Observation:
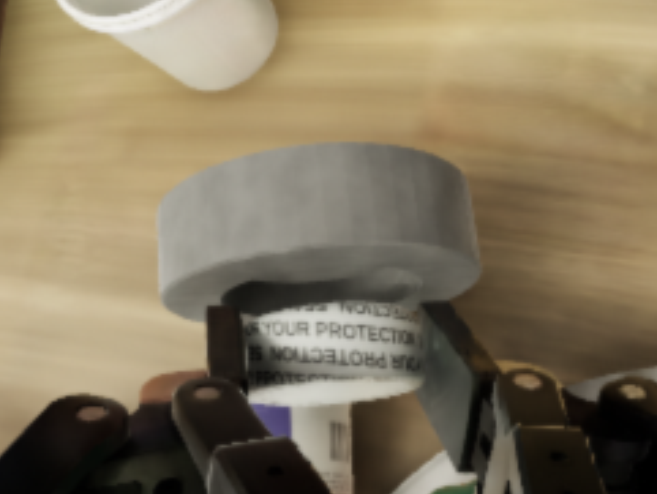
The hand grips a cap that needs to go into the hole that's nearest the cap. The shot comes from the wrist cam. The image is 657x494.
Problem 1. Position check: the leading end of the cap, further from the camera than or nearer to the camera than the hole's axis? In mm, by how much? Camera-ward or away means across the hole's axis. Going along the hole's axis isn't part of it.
Can't tell exactly from this view: probably between 12.0 mm nearer and 1.0 mm nearer. I'd look again from closer, or from another side.

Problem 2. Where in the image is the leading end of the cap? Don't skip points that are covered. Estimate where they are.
[328, 323]

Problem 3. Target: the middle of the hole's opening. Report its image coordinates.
[321, 294]

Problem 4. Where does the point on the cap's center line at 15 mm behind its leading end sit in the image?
[333, 392]

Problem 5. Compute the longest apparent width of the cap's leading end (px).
179 px

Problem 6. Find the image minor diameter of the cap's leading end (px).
41 px

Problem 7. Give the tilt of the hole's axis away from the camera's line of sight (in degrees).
76°

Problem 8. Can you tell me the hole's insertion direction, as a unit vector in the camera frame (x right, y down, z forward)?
[-0.04, -0.97, 0.23]

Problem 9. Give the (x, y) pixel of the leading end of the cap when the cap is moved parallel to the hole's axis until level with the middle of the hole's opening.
[325, 289]

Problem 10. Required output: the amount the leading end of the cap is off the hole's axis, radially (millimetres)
4.6 mm
